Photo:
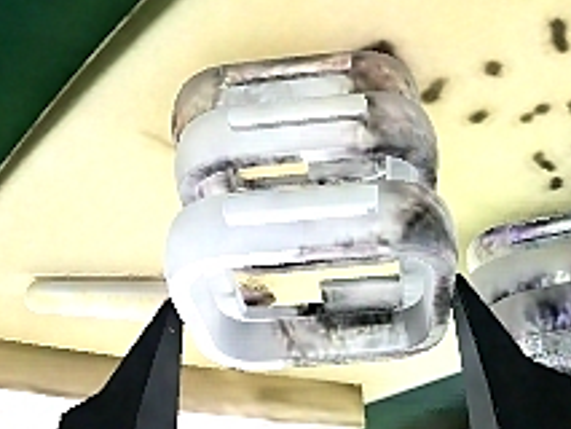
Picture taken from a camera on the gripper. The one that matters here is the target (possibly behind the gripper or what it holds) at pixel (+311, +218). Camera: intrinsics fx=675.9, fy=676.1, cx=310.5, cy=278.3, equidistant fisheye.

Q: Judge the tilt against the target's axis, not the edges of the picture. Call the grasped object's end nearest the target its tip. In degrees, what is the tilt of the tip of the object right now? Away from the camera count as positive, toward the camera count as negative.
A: +3°

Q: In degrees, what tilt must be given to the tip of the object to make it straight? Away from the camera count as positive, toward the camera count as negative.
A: -3°
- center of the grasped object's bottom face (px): [314, 260]
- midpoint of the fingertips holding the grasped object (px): [317, 290]
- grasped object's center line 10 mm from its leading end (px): [316, 308]
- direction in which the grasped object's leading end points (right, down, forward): [-0.03, -0.84, 0.54]
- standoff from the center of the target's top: 10.2 mm
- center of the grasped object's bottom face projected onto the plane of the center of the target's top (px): [312, 215]
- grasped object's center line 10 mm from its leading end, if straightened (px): [317, 309]
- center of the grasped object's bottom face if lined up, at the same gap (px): [314, 263]
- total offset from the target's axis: 0.9 mm
